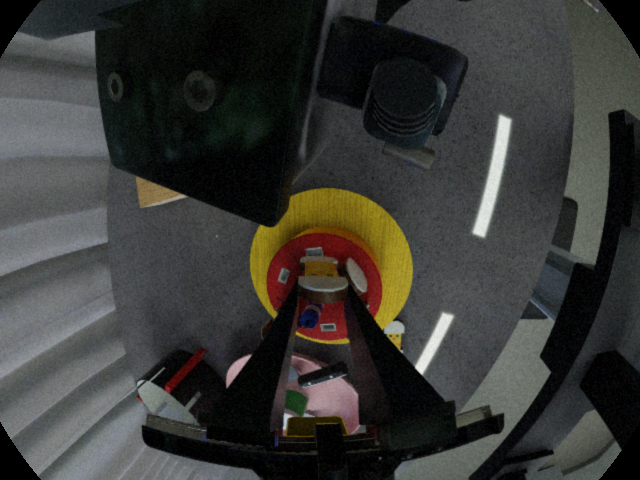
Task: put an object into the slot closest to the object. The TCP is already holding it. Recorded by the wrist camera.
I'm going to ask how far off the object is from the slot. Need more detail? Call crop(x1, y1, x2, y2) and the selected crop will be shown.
crop(260, 200, 360, 300)
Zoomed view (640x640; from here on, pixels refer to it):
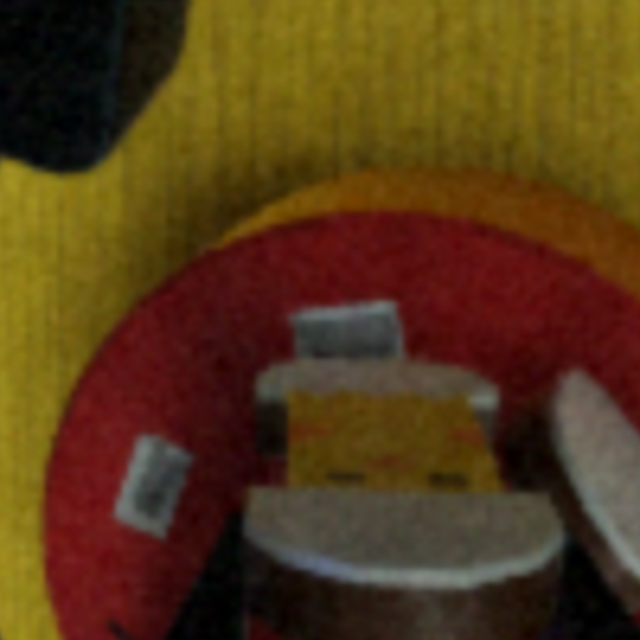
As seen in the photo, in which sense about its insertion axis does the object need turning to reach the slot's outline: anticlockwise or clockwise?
anticlockwise
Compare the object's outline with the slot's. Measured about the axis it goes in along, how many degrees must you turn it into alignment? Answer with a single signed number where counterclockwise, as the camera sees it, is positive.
+12 degrees
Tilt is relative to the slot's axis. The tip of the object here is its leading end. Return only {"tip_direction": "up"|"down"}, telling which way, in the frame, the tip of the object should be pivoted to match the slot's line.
{"tip_direction": "up"}
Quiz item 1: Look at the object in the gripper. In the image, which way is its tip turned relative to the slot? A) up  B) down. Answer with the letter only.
B
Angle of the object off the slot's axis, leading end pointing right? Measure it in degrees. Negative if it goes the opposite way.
-15
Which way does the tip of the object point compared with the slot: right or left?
Left
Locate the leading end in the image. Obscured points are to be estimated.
(363,361)
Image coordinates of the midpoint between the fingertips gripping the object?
(396,538)
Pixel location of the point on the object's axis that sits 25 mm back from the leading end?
(374,413)
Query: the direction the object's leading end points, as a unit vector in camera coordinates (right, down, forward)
[-0.06, -0.17, 0.98]
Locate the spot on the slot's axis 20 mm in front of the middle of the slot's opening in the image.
(309,381)
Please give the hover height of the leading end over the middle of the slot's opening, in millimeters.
5.4
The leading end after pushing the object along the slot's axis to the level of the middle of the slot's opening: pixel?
(373,349)
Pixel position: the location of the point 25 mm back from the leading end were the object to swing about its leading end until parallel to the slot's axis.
(315,424)
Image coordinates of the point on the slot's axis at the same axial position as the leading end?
(337,347)
